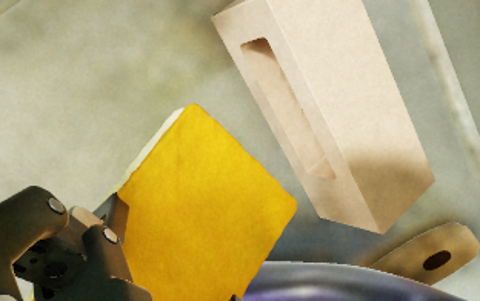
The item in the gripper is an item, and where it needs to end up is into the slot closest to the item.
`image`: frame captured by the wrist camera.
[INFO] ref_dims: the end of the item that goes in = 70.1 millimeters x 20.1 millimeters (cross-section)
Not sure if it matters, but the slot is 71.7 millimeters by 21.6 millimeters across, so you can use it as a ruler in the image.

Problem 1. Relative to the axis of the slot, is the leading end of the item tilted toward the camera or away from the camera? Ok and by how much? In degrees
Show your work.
If it were straight, the item would be seen about 68° from end-on
It's seen about 66° from end-on
Its back end leans 68 - 66 = 2° toward the camera, so its leading end points away from the camera
Answer: 2 degrees away
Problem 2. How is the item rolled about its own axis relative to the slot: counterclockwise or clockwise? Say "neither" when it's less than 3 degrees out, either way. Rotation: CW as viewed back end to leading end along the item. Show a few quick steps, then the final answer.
Across its leading end, its midline runs from (189, 103) to (287, 201)
Matched to the slot, that would run from (192, 102) to (284, 201)
So it's rolled about 5° counterclockwise
Answer: Counterclockwise
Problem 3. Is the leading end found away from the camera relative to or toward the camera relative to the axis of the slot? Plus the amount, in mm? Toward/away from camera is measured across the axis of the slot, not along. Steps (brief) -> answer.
Leading end at (241, 155), slot at (289, 113)
Gap along the axis ≈ 25.6 mm
Pushed straight in, it lands at (281, 123)
Its miss has a component of 12.3 px away from the camera
Scale that way ≈ 1.1 px/mm
Offset = 12.3 / 1.1 = 11.2 mm
Answer: 11.2 mm away
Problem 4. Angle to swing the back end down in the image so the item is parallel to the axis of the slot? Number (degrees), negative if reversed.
-14
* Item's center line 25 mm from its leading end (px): (210, 198)
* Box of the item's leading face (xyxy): [185, 102, 296, 201]
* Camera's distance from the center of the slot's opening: 20.9 cm
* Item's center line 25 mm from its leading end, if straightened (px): (199, 189)
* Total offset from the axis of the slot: 11.2 mm
